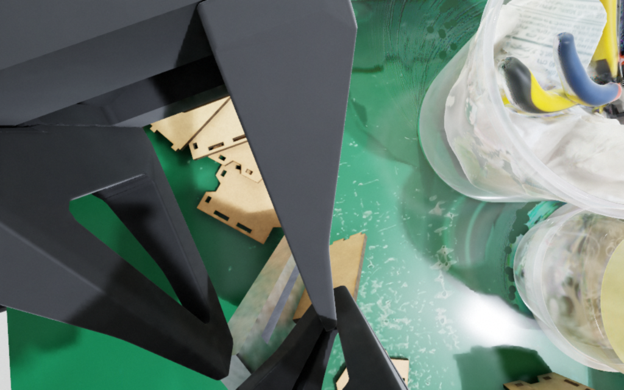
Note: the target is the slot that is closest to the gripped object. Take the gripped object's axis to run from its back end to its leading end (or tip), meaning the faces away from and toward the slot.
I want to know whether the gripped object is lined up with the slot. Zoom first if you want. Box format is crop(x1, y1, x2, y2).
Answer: crop(200, 190, 400, 390)
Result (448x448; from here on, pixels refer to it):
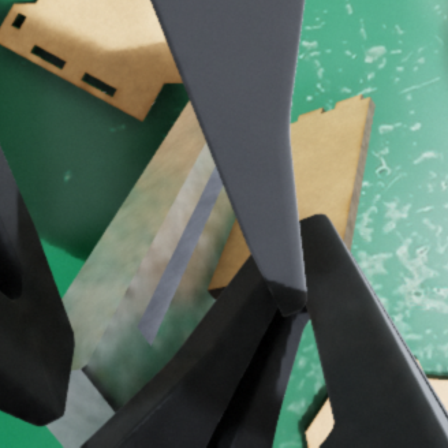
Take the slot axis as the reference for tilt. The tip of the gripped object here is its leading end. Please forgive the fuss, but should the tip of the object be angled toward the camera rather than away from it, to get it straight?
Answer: Yes
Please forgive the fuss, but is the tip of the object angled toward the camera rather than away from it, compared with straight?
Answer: No
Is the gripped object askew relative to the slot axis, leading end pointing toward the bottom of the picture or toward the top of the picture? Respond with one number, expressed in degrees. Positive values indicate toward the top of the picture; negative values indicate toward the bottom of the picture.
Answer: 0.0
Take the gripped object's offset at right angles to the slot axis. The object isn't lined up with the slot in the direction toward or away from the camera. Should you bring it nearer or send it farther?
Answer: Nearer
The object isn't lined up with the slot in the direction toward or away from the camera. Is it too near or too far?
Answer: Too far
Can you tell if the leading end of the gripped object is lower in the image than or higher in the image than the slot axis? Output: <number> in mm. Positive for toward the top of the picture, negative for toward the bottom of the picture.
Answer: +0.2
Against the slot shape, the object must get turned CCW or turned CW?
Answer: CW
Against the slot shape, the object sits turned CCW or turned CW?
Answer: CCW
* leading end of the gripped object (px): (246, 202)
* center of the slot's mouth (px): (200, 216)
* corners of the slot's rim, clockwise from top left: (233, 129), (241, 143), (151, 346), (137, 327)
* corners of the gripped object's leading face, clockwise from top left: (270, 130), (275, 138), (214, 299), (207, 290)
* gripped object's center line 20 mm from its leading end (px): (317, 182)
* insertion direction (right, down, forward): [-0.84, 0.36, 0.40]
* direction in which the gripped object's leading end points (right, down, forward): [-0.81, 0.37, 0.45]
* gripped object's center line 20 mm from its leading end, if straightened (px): (319, 182)
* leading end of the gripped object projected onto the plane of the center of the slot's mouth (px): (239, 204)
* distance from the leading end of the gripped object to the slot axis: 17.4 mm
